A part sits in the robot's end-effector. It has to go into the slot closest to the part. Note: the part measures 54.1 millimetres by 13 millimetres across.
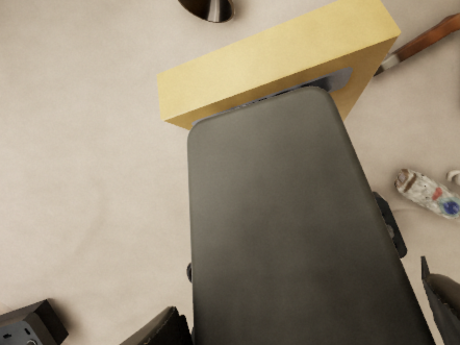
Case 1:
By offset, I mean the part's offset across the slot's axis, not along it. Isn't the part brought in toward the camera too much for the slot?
Yes
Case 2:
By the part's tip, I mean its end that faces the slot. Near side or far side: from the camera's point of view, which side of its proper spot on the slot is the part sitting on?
Near side
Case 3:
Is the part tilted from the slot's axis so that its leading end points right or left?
Right
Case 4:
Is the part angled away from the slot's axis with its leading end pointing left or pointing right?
Right
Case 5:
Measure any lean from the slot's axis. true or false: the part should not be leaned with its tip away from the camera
true
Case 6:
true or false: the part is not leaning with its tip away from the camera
false
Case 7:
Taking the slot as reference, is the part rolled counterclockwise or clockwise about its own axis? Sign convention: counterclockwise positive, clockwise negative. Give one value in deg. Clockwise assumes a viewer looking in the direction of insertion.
+1
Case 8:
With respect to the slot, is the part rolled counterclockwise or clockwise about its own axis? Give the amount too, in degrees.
1 degree counterclockwise
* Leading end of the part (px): (254, 108)
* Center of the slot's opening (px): (270, 104)
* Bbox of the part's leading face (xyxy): [194, 83, 316, 128]
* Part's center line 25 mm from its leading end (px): (268, 175)
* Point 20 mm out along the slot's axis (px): (283, 145)
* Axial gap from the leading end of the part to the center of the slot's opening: 6.2 mm
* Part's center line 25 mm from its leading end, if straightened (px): (273, 174)
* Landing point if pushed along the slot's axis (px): (250, 94)
